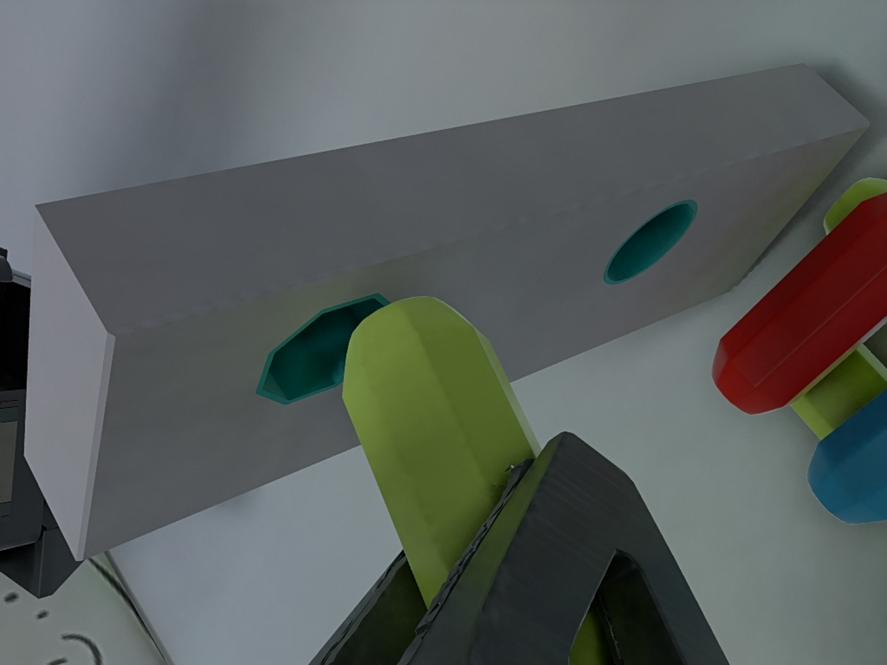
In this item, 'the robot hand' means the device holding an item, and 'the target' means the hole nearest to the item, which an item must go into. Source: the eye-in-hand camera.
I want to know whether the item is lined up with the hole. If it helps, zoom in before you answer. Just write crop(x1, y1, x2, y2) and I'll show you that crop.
crop(150, 80, 690, 620)
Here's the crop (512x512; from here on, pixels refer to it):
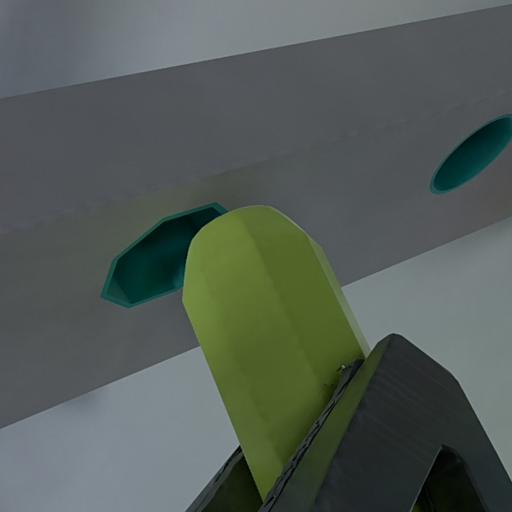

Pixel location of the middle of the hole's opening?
(170, 257)

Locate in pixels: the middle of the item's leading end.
(233, 230)

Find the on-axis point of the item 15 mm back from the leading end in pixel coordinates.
(276, 327)

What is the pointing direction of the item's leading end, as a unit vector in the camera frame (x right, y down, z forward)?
[-0.39, -0.84, 0.38]

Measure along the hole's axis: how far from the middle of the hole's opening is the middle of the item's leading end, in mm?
5 mm

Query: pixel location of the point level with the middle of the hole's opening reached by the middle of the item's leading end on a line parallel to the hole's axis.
(214, 204)

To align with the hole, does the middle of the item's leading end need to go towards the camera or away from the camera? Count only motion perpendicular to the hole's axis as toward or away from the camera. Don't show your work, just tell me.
away

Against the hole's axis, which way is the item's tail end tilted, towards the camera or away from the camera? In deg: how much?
0°

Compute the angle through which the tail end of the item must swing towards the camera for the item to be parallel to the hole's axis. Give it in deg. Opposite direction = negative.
0
